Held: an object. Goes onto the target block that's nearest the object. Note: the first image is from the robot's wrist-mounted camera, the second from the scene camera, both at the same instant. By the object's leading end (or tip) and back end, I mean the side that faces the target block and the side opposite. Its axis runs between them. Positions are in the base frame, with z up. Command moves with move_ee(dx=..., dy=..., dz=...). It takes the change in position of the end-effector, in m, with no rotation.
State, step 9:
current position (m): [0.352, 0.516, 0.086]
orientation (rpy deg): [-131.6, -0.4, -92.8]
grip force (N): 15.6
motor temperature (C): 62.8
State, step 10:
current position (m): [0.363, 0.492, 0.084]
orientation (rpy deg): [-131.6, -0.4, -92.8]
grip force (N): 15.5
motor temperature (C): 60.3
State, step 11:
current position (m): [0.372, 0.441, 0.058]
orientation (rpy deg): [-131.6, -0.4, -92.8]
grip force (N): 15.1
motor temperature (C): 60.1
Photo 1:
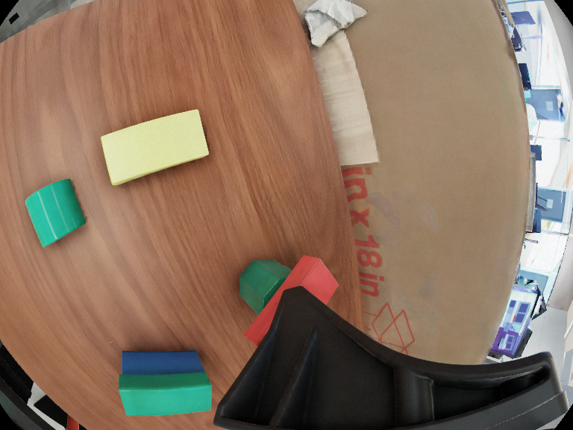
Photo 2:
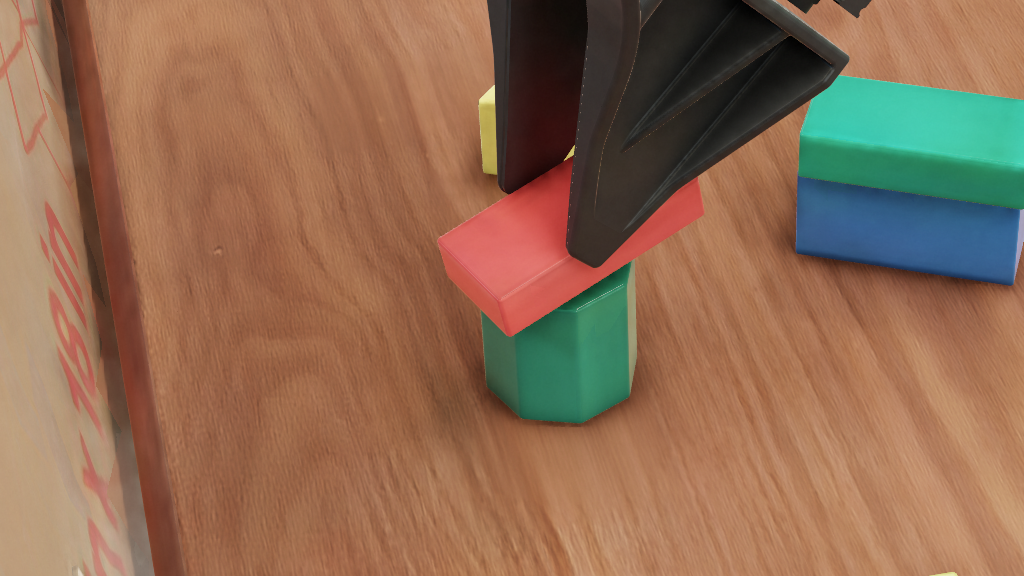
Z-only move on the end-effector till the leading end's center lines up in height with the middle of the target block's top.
move_ee(dx=0.000, dy=0.000, dz=-0.007)
